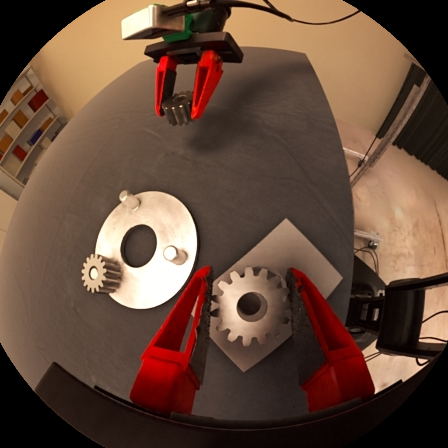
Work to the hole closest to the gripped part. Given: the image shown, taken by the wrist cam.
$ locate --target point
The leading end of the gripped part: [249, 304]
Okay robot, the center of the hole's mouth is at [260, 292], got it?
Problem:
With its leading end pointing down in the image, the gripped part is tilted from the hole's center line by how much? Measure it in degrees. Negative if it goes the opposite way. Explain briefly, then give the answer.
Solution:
Leading end at [249, 304]
20 mm back along its center line: [251, 306]
If it were straight, that would be at [250, 306]
The difference has a component of 0.6 px up in the image
At about 1.83 px/mm, that's 0.6 / 1.83 = 0.3 mm
Its rear end leans asin(0.3 / 20) = 1° that way, so its leading end points down in the image
=> 1
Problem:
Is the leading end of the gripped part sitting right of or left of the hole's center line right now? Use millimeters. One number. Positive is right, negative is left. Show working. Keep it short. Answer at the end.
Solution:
Leading end at [249, 304], hole at [260, 292]
Gap along the axis ≈ 31.5 mm
Pushed straight in, it lands at [247, 301]
Its miss has a component of 12.9 px left
Scale that way ≈ 1.22 px/mm
Offset = 12.9 / 1.22 = 10.6 mm
=> -10.6
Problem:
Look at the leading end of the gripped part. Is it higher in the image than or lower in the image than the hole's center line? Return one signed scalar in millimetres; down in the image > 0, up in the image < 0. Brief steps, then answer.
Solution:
Leading end at [249, 304], hole at [260, 292]
Gap along the axis ≈ 31.5 mm
Pushed straight in, it lands at [247, 301]
Its miss has a component of 7.9 px down in the image
Scale that way ≈ 1.19 px/mm
Offset = 7.9 / 1.19 = 6.6 mm
=> 6.6
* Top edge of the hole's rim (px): [259, 266]
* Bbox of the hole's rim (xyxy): [233, 266, 286, 319]
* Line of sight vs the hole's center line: 6°
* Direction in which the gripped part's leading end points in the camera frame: [0.09, 0.39, 0.92]
